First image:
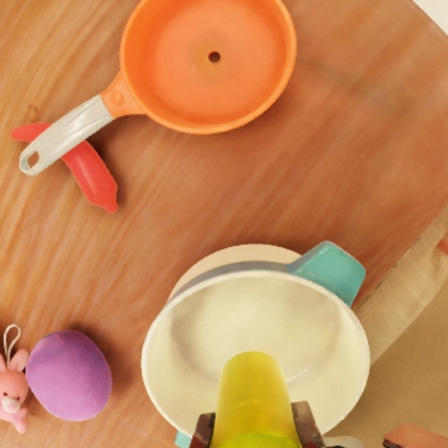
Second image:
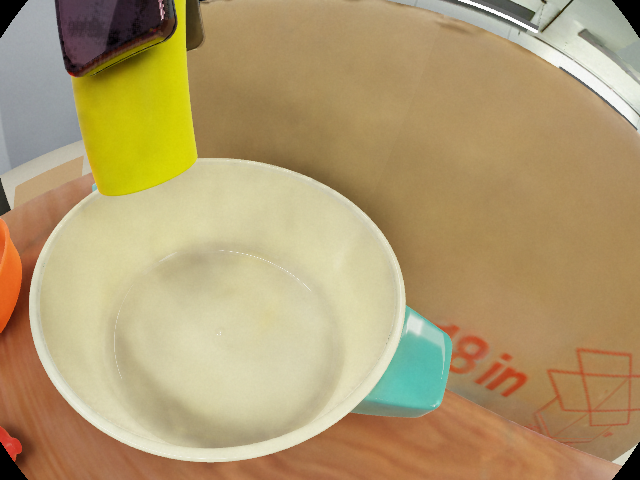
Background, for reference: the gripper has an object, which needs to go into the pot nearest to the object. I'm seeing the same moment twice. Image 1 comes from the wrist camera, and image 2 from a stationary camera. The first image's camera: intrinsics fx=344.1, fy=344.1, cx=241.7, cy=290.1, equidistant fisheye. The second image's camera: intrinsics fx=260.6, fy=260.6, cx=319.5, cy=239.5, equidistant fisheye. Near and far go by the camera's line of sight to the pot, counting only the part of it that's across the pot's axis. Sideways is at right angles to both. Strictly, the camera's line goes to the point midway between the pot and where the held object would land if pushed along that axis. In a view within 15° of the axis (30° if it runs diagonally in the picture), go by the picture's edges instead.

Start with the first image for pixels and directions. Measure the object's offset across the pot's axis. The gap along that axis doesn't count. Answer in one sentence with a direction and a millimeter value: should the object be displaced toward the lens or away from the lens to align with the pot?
It should be displaced 18.4 mm away from the lens.
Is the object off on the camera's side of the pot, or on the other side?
the camera's side
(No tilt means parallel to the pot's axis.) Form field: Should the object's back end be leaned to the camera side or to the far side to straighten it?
The back end should be leaned 10.7° to the far side.
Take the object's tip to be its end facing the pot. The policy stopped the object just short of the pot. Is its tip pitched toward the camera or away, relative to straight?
Its tip is pitched away from the camera.
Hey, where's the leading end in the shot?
[252, 380]
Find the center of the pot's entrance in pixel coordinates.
[256, 381]
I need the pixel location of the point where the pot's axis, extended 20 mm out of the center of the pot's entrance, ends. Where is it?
[257, 407]
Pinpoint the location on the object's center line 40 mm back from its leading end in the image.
[255, 434]
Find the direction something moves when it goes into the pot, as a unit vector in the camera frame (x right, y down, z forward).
[0.01, -0.42, 0.91]
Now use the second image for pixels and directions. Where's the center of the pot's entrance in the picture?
[211, 234]
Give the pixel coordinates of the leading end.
[146, 169]
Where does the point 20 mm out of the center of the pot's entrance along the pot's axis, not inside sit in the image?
[211, 175]
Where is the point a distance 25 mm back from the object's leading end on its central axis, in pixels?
[129, 78]
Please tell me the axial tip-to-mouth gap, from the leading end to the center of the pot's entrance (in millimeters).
21.3 mm
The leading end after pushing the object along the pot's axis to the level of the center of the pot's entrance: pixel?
[156, 232]
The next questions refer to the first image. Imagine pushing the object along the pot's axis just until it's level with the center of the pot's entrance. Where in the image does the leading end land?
[251, 353]
